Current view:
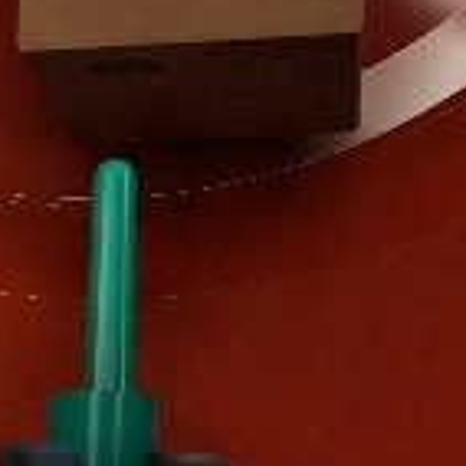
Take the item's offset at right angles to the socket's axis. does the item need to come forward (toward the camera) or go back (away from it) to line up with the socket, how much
back, 2.3 mm
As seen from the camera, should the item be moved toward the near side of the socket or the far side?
far
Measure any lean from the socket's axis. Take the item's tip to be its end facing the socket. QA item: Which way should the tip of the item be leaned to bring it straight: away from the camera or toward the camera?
The tip should be leaned 6° toward the camera.
